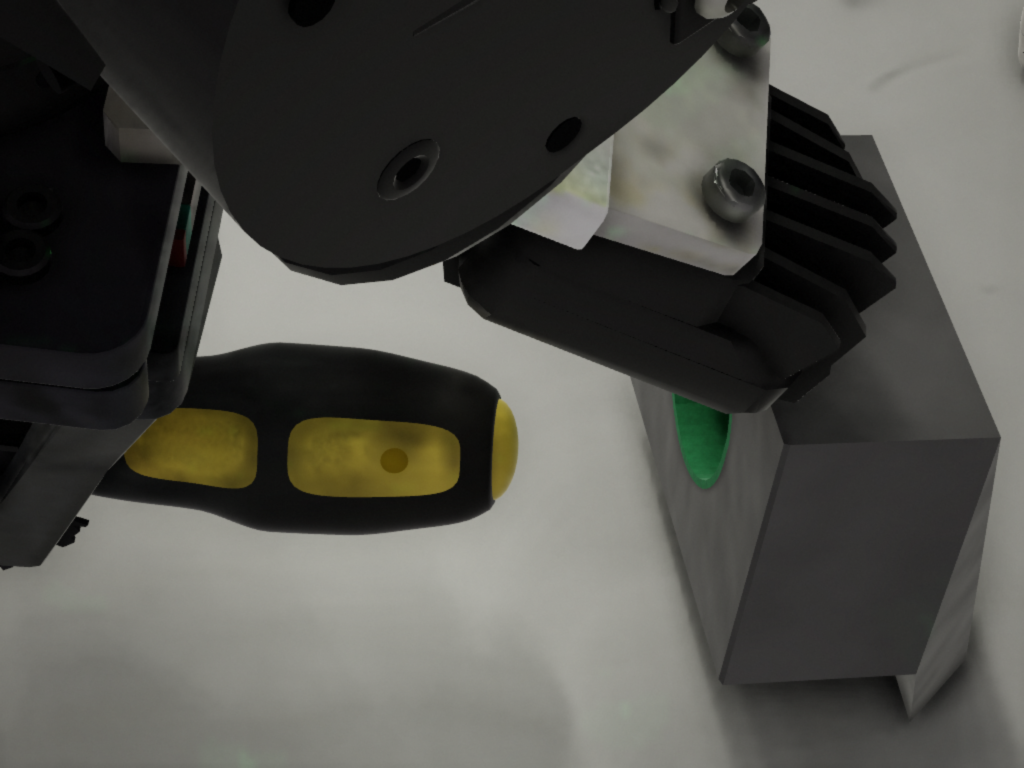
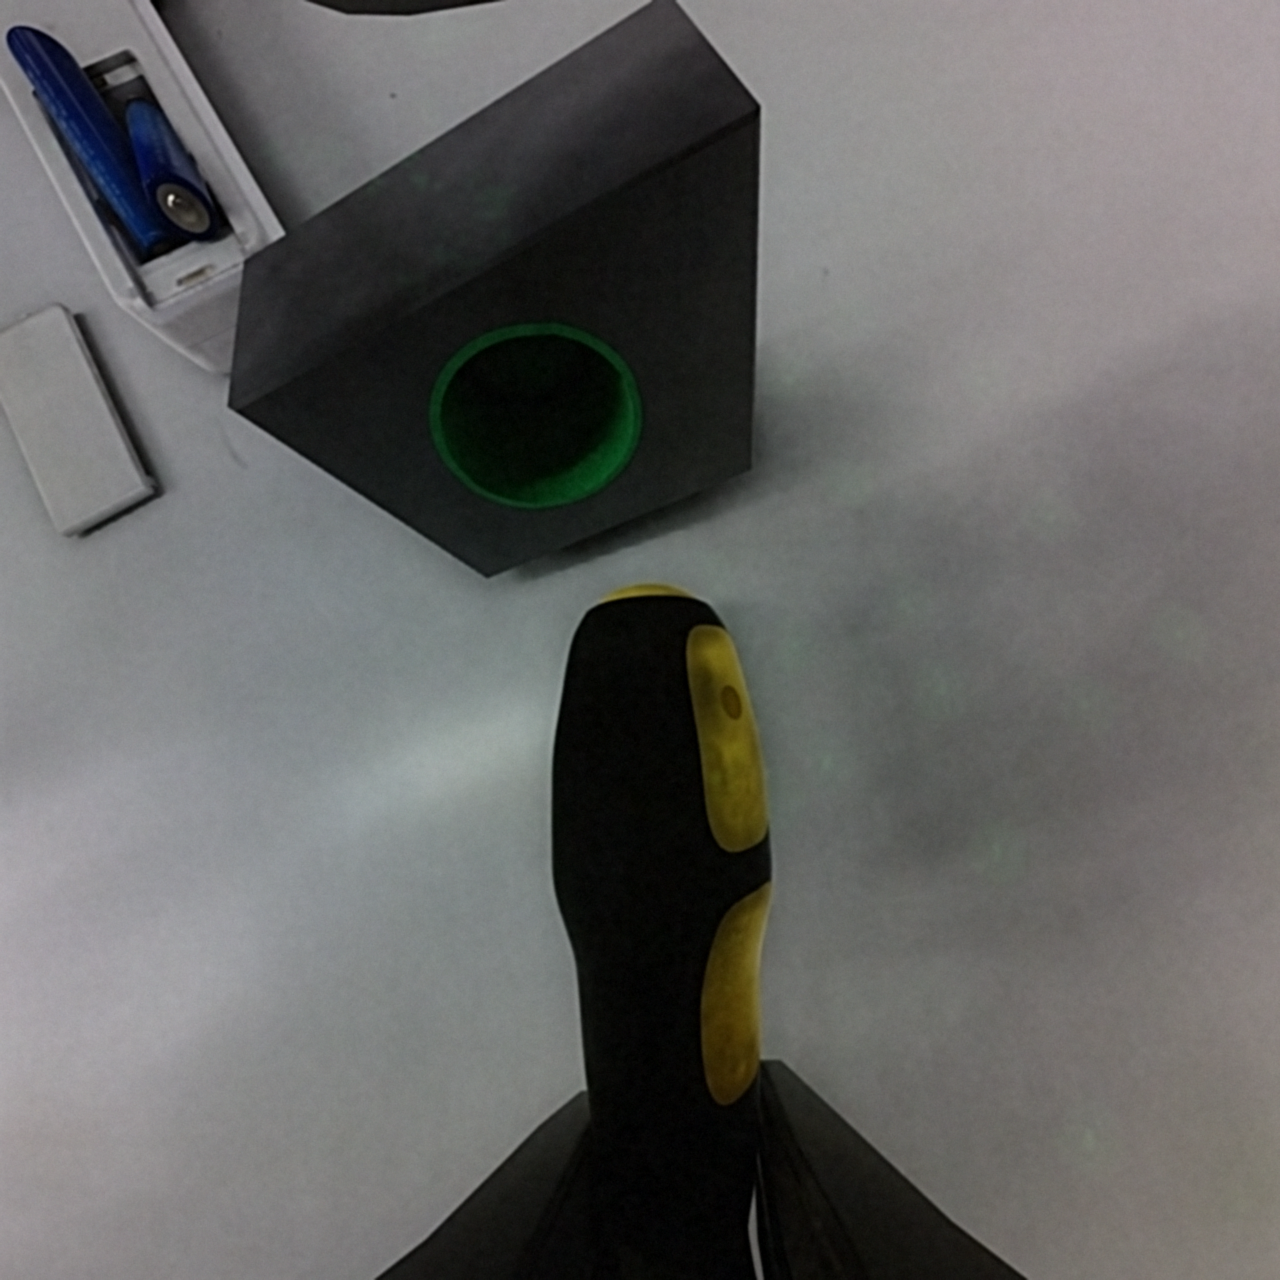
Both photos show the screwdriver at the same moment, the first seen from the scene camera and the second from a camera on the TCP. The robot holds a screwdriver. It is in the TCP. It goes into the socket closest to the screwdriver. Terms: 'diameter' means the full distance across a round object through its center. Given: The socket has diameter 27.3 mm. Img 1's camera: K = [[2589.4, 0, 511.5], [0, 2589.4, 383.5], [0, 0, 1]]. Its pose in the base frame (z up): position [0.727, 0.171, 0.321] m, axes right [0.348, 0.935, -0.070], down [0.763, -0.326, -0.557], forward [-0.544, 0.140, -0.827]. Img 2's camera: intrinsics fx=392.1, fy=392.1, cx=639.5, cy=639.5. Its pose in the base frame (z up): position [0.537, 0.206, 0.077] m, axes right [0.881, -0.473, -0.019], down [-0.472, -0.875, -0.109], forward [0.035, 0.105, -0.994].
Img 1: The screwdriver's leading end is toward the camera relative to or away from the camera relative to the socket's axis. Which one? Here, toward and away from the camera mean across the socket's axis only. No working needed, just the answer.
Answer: toward
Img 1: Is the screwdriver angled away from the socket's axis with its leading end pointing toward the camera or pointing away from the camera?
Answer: toward
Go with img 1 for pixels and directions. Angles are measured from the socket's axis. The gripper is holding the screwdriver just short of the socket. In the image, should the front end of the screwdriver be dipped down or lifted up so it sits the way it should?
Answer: up
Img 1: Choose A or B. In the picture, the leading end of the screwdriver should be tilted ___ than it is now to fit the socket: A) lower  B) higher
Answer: B
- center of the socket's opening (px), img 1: (700, 381)
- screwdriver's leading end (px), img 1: (518, 450)
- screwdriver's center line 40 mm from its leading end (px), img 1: (226, 434)
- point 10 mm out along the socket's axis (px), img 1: (630, 383)
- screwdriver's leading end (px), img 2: (646, 588)
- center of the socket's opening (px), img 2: (544, 436)
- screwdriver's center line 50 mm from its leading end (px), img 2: (669, 1010)
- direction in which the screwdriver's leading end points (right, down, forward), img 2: [-0.05, -0.99, 0.15]
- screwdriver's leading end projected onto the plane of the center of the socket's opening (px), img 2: (600, 441)
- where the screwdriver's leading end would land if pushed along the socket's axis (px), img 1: (705, 443)
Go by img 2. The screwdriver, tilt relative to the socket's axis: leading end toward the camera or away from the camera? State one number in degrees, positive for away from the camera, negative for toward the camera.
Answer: -11
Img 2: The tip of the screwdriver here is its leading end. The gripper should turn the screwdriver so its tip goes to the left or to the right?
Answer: So the tip goes to the left.
